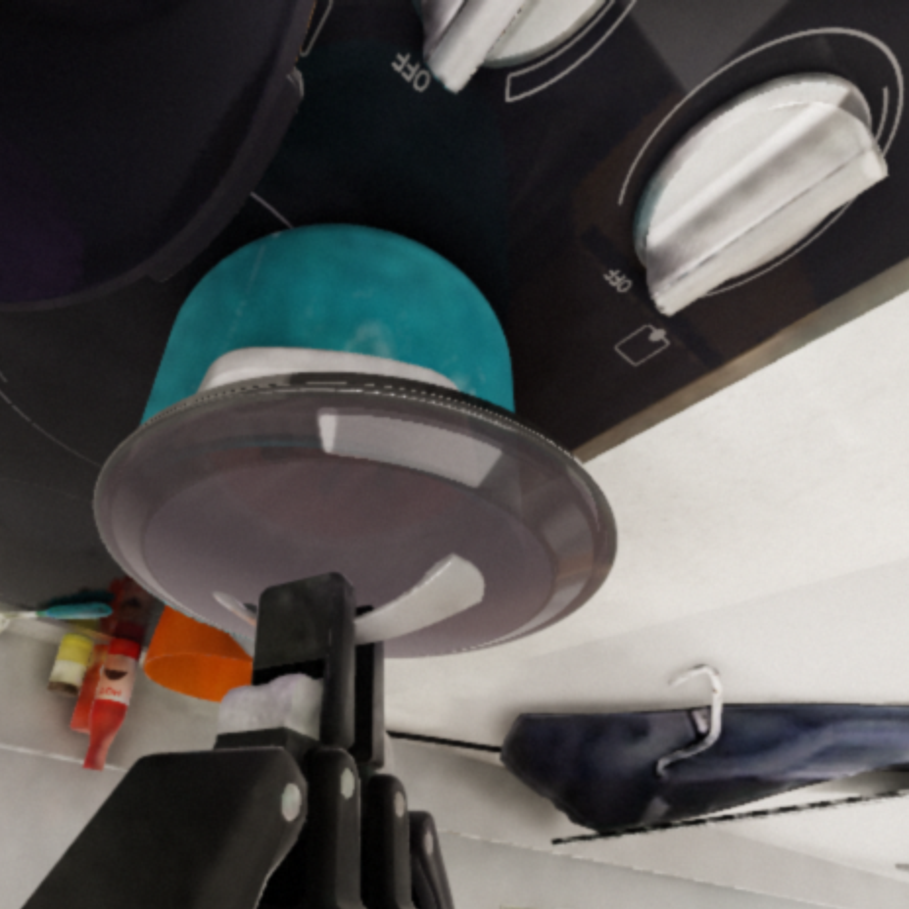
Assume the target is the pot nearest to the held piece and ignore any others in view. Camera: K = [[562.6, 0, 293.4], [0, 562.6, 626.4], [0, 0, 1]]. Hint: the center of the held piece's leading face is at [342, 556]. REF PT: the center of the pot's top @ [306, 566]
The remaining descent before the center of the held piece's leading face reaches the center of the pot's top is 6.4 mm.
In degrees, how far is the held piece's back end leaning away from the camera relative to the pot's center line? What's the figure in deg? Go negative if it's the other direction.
1

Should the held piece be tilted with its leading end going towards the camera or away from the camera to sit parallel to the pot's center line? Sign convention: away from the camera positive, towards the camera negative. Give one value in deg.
1

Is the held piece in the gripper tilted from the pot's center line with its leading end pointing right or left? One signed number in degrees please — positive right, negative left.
1

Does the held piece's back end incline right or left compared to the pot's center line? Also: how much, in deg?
1° left

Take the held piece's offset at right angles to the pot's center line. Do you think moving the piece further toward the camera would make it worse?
Yes

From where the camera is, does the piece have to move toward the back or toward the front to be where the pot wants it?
back

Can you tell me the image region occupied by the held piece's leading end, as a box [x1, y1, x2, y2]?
[108, 370, 604, 643]

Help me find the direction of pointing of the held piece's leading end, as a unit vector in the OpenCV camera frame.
[0.13, -0.92, 0.38]

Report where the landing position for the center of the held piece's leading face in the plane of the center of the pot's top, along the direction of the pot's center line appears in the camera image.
[345, 533]
